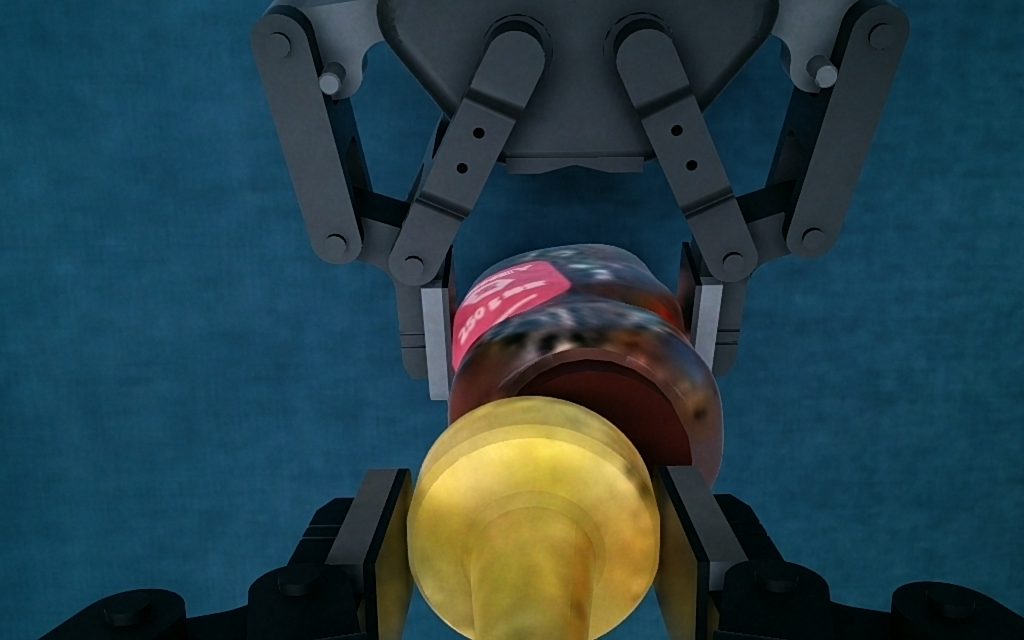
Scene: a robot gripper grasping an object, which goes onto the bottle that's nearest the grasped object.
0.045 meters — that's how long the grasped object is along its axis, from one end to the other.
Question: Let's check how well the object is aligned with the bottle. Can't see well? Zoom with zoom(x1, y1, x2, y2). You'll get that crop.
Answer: zoom(290, 110, 820, 640)
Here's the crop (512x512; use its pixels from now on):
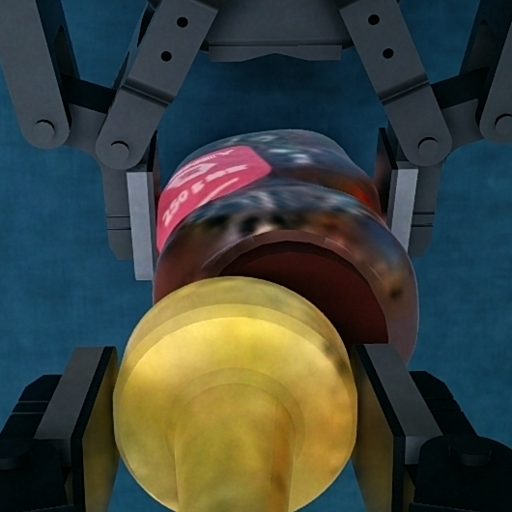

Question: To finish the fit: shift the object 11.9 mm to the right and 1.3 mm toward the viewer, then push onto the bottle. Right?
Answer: Not yet. Swing the object's tail end 4 degrees toward the viewer, pivoting on its leading end. Then make that move, and guide it straight on.
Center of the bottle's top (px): (293, 344)
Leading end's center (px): (234, 382)
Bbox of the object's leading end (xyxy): [120, 273, 350, 483]
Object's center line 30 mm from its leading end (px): (235, 475)
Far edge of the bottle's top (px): (305, 431)
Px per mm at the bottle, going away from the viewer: 4.9
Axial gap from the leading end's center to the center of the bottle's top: 11.0 mm
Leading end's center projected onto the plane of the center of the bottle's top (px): (233, 359)
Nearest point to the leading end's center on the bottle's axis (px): (298, 366)
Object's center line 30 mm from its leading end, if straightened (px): (239, 463)
